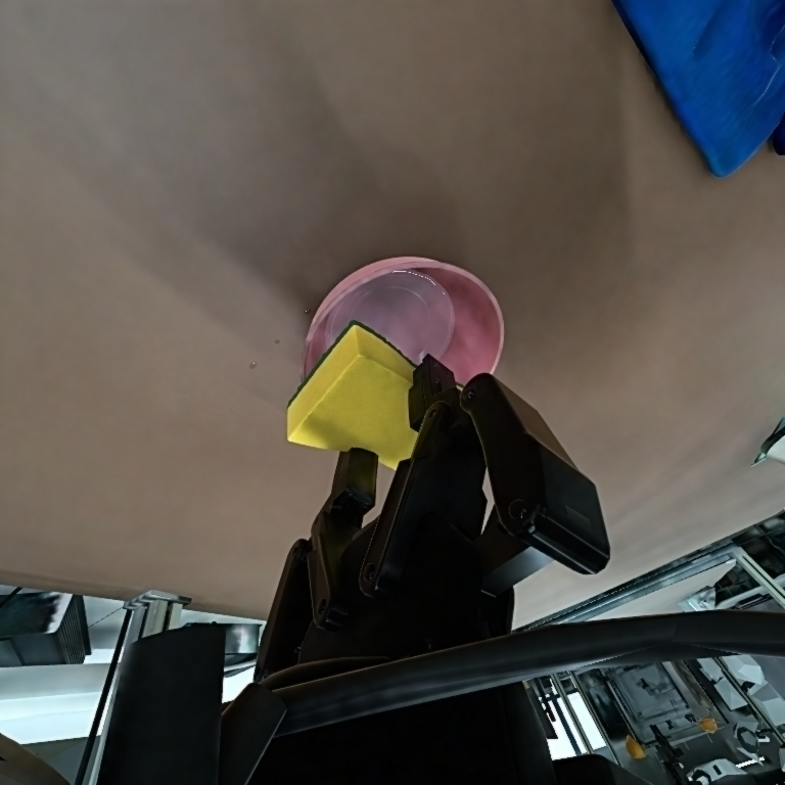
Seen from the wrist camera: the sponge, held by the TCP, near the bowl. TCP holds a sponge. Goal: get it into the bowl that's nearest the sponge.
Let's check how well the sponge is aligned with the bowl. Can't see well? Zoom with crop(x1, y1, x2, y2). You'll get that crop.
crop(200, 150, 590, 540)
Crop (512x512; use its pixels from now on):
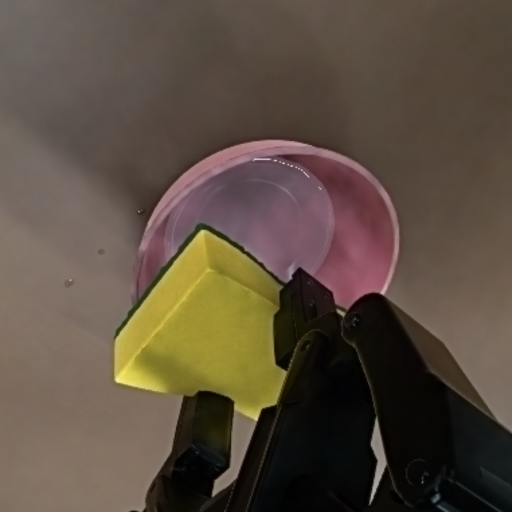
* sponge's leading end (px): [243, 320]
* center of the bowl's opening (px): [272, 286]
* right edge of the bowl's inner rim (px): [395, 235]
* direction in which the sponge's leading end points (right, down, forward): [-0.21, -0.69, 0.69]
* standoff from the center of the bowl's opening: 11.0 mm
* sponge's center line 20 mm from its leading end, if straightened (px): [253, 348]
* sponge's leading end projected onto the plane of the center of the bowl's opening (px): [238, 306]

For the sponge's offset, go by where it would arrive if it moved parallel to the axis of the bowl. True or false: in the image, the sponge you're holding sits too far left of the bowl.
True

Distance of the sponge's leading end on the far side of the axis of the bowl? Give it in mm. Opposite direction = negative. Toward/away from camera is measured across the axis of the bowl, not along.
3.6

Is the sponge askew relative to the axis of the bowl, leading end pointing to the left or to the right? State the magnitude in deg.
3 degrees right

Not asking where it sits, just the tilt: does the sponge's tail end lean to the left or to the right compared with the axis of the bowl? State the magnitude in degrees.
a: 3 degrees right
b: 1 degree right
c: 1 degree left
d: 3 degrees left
d

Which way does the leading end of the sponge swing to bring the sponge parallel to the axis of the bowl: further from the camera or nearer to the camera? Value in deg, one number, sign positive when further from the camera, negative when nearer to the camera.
3

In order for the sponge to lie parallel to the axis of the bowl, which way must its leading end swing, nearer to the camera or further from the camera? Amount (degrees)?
3 degrees further
